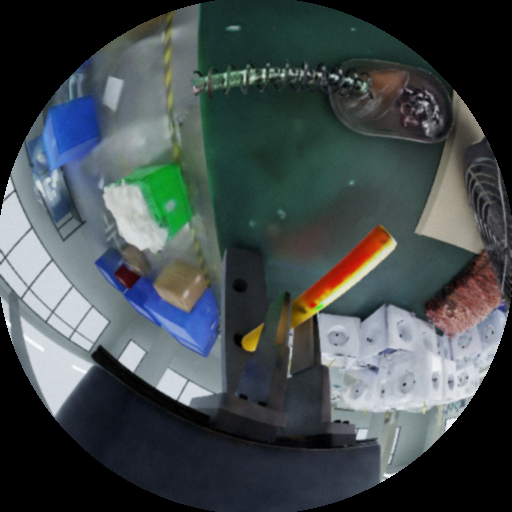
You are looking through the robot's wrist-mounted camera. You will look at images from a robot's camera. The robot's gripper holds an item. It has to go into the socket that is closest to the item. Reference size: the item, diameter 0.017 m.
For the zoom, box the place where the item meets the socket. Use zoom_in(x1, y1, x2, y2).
zoom_in(200, 300, 300, 400)
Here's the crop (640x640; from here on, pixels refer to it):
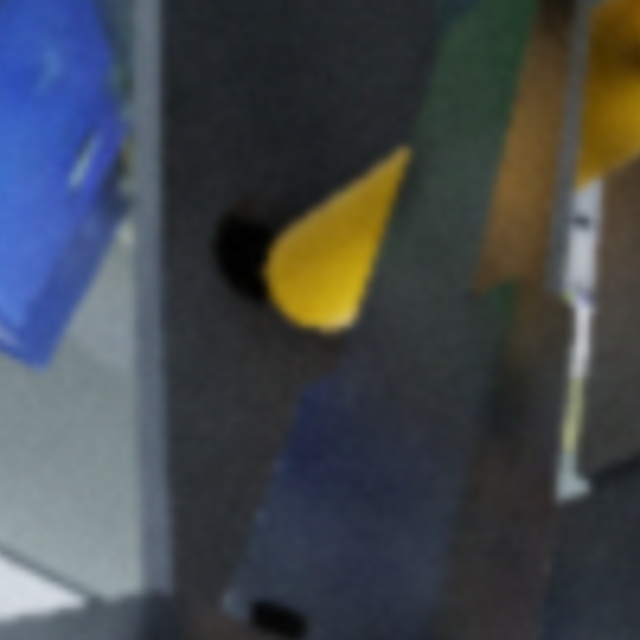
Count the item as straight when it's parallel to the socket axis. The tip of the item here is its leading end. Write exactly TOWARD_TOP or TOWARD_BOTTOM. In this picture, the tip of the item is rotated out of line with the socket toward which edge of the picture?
TOWARD_BOTTOM
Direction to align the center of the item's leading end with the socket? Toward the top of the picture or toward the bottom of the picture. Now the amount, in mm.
6.2 mm up
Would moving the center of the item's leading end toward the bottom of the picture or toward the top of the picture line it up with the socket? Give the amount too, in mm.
6.2 mm up
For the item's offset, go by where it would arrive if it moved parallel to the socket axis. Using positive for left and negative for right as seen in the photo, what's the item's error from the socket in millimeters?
-4.7 mm
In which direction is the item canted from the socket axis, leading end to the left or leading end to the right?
Left
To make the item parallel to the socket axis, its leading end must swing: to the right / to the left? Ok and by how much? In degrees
16.0° right
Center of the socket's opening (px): (270, 248)
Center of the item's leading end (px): (309, 281)
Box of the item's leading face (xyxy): [263, 233, 353, 330]
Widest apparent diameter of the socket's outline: 114 px
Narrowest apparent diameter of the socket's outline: 106 px
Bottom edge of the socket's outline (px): (268, 303)
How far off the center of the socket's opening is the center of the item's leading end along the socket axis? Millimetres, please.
Unclear at this size: about 0 to 15 mm. A closer look would help.
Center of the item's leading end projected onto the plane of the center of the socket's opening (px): (298, 287)
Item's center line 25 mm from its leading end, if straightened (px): (362, 249)
